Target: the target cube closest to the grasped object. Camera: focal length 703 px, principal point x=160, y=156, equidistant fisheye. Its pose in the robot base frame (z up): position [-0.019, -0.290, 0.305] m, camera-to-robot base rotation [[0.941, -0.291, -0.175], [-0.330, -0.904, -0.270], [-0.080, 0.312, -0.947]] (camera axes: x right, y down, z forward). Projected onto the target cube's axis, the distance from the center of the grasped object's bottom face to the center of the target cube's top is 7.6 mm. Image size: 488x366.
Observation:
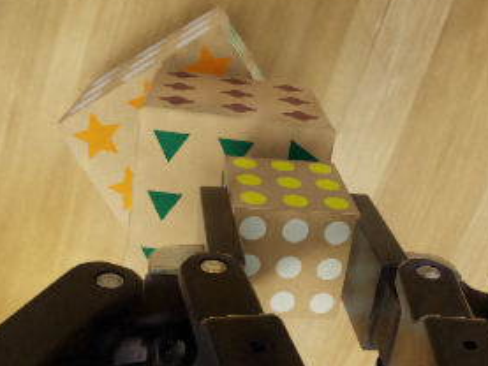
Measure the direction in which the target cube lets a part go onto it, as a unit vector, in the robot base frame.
[0.00, 0.00, -1.00]
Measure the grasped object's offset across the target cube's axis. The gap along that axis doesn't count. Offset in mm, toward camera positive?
2 mm
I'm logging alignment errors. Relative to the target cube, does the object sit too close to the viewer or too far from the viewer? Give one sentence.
It sits too close to the viewer.
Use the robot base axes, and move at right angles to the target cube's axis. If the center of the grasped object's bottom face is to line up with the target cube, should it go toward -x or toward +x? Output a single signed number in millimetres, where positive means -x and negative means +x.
13
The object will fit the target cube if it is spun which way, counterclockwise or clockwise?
clockwise
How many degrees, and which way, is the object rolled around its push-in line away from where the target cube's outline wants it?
2° counterclockwise.
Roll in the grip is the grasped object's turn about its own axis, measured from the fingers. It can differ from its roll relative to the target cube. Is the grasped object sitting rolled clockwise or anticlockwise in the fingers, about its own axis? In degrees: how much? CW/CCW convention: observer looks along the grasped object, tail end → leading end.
clockwise, 1°
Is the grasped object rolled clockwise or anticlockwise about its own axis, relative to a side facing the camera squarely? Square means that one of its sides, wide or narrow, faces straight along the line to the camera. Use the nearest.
clockwise
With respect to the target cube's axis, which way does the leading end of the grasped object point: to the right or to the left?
left
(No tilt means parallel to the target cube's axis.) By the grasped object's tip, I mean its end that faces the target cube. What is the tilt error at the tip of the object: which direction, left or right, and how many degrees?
Left, 3°
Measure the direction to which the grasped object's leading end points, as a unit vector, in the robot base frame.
[-0.04, 0.10, -0.99]
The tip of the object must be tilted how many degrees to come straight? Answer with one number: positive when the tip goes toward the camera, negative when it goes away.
-5°
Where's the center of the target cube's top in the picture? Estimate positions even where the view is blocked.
x=226, y=209
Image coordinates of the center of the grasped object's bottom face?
x=271, y=208
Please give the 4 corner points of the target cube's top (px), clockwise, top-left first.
x=140, y=105, x=337, y=130, x=302, y=303, x=122, y=281
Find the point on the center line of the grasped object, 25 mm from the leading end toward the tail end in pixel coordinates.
x=285, y=257
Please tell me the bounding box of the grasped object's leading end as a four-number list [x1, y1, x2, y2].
[211, 154, 334, 258]
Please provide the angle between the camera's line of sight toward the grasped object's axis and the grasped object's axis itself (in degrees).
29°
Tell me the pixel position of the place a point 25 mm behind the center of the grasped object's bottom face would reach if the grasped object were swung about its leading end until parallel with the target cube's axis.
x=279, y=249
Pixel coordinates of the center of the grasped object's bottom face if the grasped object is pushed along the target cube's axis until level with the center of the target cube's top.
x=270, y=198
